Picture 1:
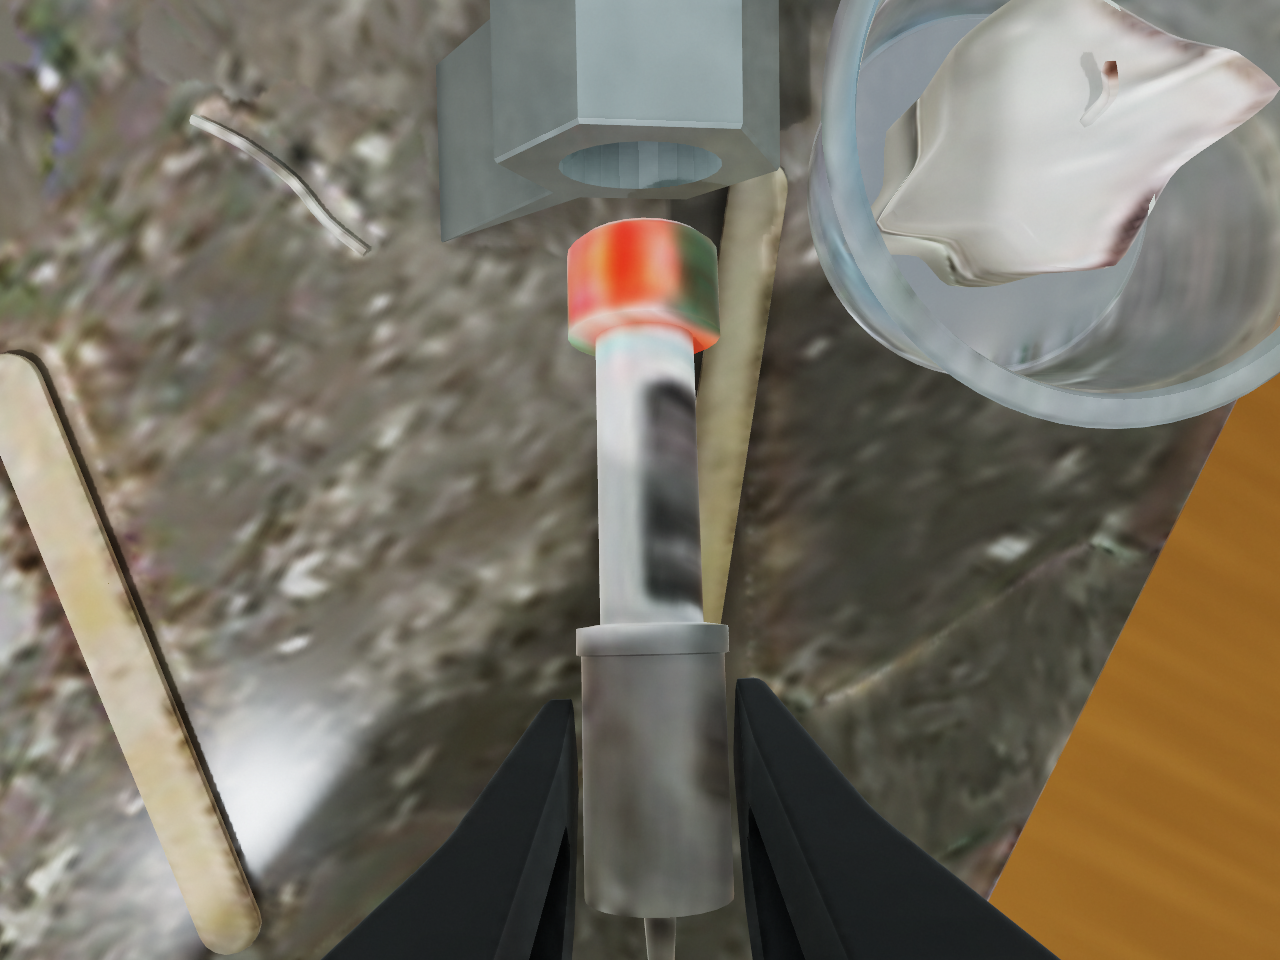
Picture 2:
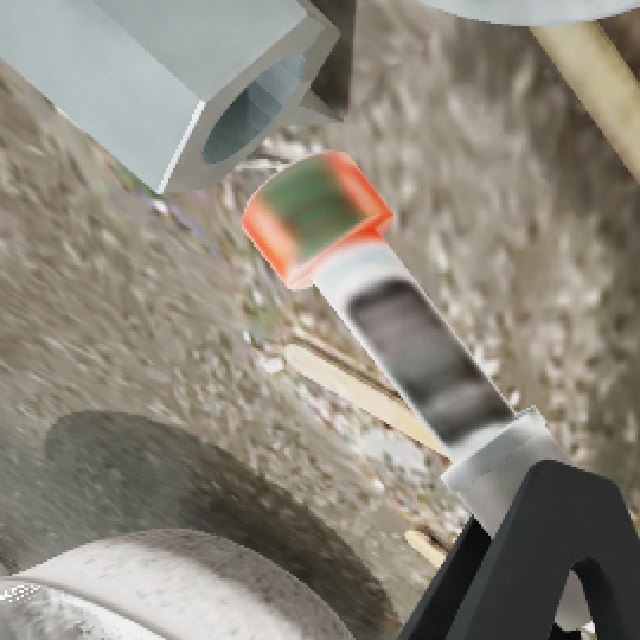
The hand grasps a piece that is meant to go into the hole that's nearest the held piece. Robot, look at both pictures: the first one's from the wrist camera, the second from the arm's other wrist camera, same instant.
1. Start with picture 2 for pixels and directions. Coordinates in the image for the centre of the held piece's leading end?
(292, 186)
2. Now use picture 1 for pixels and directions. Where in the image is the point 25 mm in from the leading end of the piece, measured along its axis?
(646, 429)
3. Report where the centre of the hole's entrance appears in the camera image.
(640, 167)
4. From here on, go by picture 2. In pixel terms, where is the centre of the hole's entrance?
(255, 110)
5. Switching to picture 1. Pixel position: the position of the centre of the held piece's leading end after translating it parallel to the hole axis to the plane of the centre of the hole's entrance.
(640, 153)
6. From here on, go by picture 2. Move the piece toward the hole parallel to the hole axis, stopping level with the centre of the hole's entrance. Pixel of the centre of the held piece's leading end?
(228, 128)
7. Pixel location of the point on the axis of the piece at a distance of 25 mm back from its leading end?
(390, 314)
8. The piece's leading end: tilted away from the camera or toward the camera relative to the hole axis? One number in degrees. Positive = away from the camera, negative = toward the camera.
9
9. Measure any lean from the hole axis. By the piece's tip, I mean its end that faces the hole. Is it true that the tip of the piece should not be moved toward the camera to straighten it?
No
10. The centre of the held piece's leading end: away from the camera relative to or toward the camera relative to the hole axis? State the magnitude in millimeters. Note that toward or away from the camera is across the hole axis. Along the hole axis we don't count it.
Toward, 3.9 mm
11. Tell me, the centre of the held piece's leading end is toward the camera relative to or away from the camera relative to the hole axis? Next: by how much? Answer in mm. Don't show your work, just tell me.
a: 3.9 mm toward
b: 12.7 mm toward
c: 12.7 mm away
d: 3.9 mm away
a
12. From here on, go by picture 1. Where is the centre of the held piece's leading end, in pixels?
(641, 247)
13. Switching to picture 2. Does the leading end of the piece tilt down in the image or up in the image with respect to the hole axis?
Up
